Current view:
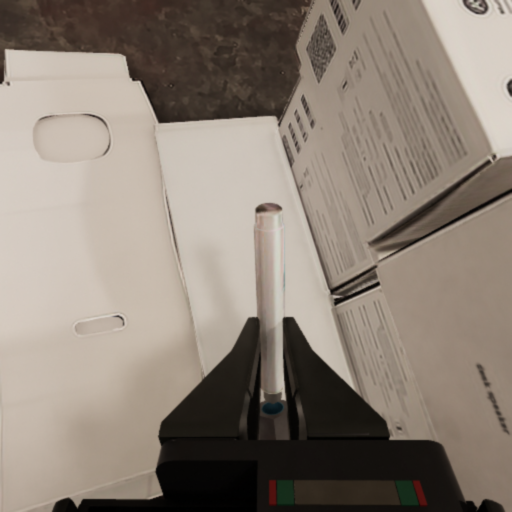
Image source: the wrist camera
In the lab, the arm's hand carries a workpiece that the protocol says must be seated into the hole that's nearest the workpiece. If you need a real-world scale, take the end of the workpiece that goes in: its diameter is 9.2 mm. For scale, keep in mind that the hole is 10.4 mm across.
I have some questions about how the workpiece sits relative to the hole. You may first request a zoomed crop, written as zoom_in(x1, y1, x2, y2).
zoom_in(230, 330, 340, 440)
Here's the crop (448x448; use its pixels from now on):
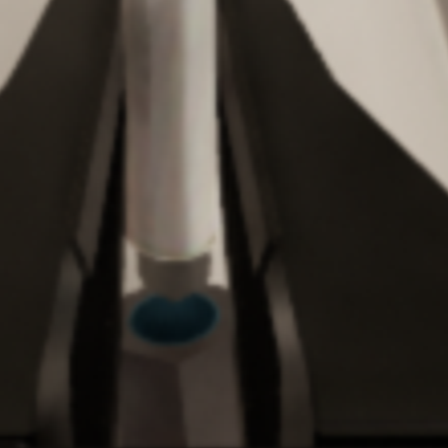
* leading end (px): [174, 298]
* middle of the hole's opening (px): [173, 317]
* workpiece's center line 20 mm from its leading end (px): [172, 179]
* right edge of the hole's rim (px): [216, 312]
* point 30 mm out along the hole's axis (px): [148, 96]
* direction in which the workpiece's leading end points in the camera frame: [0.04, 0.89, 0.45]
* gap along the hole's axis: 1 mm
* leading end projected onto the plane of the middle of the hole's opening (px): [175, 302]

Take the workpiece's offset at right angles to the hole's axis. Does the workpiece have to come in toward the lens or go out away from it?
in

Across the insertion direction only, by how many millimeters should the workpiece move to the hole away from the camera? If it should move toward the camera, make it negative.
-3 mm

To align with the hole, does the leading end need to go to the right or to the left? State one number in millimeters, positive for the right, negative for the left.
0

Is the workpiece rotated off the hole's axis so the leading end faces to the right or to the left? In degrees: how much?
4° left

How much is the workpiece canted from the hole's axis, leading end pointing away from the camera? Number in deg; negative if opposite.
+15
